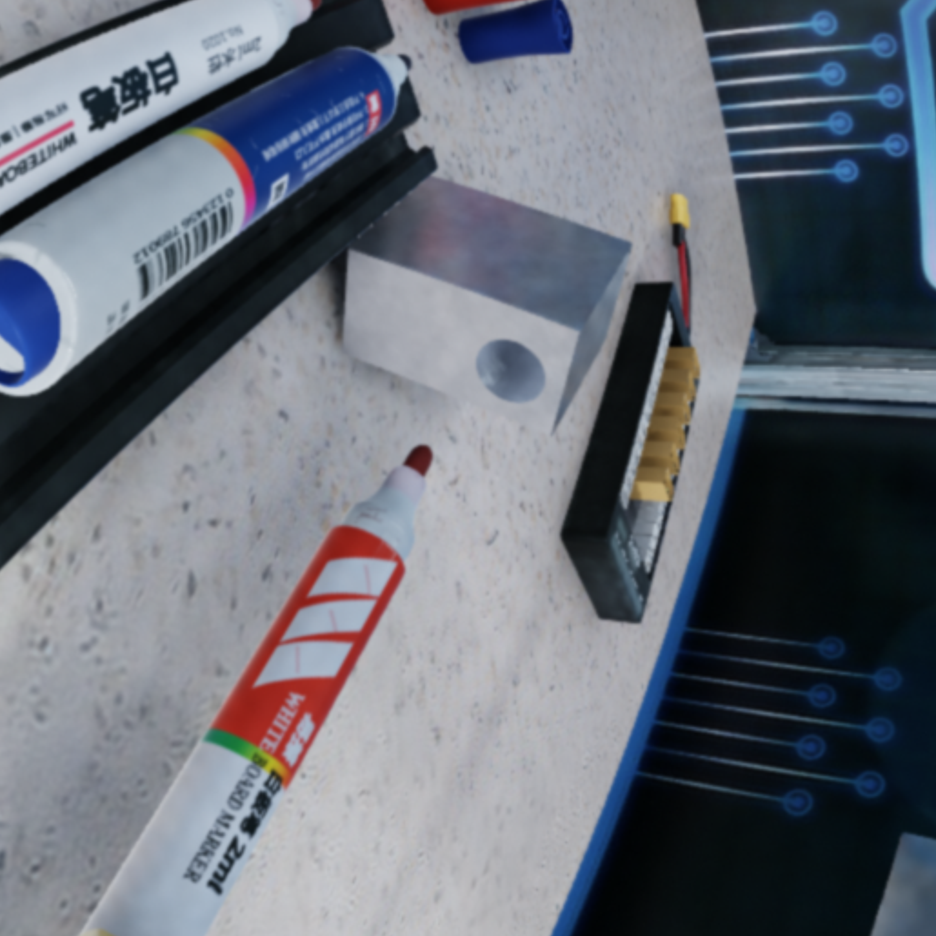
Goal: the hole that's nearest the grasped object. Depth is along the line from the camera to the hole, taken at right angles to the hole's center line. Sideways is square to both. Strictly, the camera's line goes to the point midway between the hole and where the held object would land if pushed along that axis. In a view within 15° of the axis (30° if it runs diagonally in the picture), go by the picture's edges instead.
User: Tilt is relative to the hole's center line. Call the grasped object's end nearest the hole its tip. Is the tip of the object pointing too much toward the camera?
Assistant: Yes
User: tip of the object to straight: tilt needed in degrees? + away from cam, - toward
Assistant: +7°
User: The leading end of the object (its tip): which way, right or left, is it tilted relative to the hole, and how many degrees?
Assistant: Left, 5°
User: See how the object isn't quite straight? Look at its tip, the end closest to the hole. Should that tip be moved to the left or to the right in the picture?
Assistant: Right
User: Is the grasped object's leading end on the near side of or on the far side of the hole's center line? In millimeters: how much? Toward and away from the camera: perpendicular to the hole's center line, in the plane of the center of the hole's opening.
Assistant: near side, 1.3 mm
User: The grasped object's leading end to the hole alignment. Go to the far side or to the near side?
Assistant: far side
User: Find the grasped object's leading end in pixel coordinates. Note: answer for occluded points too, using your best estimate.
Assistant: (426, 446)
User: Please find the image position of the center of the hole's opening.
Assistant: (510, 371)
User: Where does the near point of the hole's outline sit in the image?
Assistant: (527, 348)
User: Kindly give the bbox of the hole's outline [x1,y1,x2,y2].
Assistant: [476, 339, 545, 402]
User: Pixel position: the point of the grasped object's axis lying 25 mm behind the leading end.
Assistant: (369, 547)
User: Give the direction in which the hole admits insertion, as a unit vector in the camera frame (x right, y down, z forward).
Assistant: [0.48, -0.63, 0.60]
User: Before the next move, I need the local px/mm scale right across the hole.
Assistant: 4.6
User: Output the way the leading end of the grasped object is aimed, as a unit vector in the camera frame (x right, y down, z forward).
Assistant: [0.45, -0.74, 0.50]
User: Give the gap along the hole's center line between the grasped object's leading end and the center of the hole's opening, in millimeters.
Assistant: 33.8 mm
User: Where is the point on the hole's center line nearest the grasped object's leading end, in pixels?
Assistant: (445, 466)
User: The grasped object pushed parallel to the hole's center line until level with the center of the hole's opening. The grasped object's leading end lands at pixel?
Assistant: (493, 354)
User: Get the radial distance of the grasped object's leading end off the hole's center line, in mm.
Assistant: 5.2 mm
